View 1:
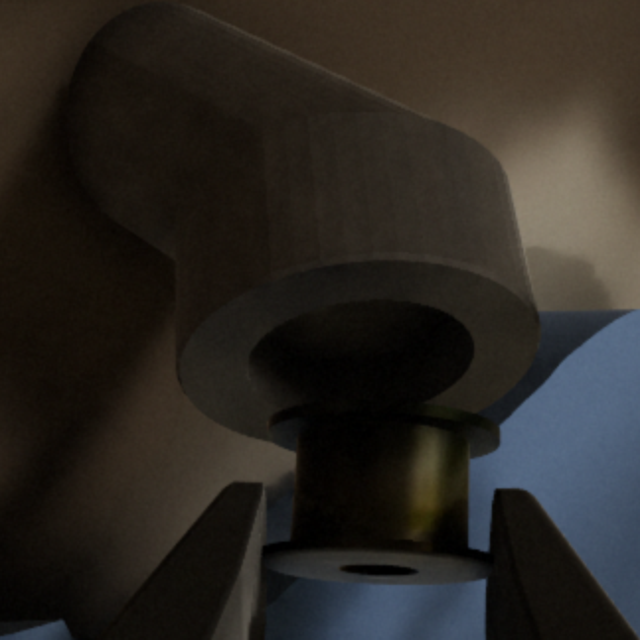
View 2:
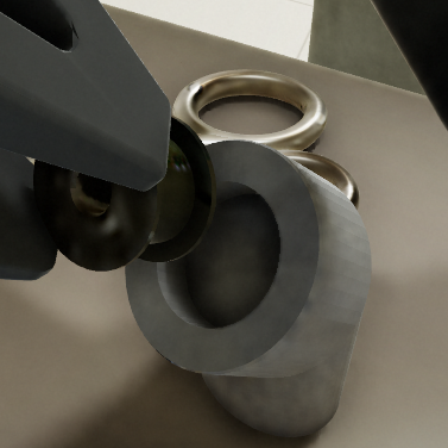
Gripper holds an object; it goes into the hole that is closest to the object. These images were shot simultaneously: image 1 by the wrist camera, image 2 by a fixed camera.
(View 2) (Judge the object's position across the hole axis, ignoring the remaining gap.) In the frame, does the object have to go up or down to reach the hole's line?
It has to go down in the frame.
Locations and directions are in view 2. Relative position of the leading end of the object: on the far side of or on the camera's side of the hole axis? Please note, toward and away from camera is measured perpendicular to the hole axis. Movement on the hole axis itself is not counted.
far side
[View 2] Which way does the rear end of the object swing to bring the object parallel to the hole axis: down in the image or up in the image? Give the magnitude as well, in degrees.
up, 16°
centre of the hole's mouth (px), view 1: [361, 362]
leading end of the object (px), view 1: [383, 428]
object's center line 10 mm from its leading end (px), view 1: [379, 548]
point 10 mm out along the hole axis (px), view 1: [371, 458]
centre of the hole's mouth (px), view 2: [215, 254]
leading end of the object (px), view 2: [156, 187]
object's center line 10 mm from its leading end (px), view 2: [101, 189]
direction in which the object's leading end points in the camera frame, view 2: [0.41, -0.16, 0.90]
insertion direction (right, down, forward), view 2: [0.40, 0.13, 0.91]
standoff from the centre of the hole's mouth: 11.1 mm
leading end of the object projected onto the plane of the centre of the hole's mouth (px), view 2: [205, 207]
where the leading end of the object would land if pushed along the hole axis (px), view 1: [371, 320]
